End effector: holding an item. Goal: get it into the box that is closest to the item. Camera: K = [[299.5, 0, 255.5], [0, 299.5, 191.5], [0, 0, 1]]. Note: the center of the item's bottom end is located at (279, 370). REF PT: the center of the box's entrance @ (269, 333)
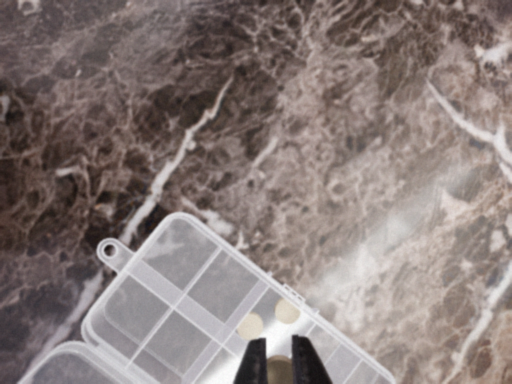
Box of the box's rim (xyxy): [223, 286, 315, 381]
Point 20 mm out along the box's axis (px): (275, 361)
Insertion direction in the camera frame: [-0.06, 0.00, 1.00]
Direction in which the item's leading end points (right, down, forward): [0.05, -0.04, 1.00]

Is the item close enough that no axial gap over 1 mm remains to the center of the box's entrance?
No
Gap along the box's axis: 25.2 mm
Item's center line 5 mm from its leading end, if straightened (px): (281, 379)

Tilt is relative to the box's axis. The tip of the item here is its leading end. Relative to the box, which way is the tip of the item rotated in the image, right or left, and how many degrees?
Right, 6.5 degrees
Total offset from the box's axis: 0.5 mm
